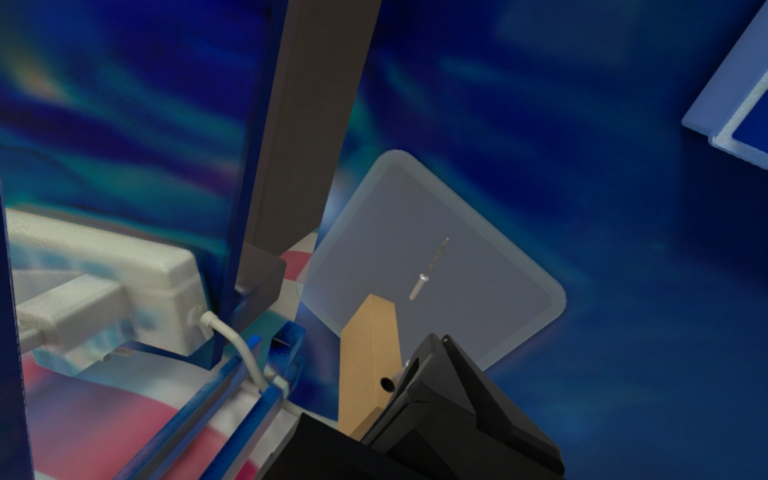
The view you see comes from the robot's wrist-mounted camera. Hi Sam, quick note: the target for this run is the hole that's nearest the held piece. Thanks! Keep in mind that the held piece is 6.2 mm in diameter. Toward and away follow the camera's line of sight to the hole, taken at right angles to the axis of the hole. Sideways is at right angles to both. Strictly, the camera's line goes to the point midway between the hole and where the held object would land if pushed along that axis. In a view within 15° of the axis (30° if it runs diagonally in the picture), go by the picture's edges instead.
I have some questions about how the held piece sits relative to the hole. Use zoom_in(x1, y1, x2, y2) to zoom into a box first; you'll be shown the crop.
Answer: zoom_in(350, 330, 450, 430)
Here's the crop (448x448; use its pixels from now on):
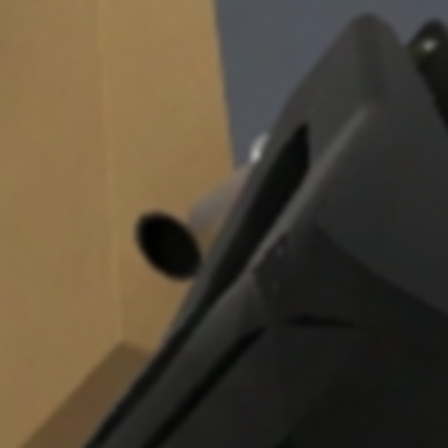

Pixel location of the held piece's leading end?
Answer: (194, 223)

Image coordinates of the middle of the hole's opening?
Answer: (168, 245)

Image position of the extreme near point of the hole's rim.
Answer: (153, 262)

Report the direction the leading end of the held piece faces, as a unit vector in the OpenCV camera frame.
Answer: [-0.49, 0.59, 0.65]

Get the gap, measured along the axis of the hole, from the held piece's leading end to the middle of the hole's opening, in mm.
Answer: 2.3 mm

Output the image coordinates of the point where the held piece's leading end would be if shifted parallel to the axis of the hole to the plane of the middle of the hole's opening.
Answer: (183, 234)

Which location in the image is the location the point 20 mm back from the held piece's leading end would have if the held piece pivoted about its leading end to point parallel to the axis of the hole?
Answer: (292, 116)

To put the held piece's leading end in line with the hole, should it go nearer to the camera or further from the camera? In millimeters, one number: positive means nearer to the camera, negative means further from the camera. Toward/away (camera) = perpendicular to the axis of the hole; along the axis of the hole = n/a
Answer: +3.1

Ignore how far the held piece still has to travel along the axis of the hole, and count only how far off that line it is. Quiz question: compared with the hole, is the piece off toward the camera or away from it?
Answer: Away from it

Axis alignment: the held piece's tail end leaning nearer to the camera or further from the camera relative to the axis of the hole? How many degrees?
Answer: nearer, 12 degrees

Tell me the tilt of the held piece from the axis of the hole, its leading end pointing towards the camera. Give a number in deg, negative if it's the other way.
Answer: -12
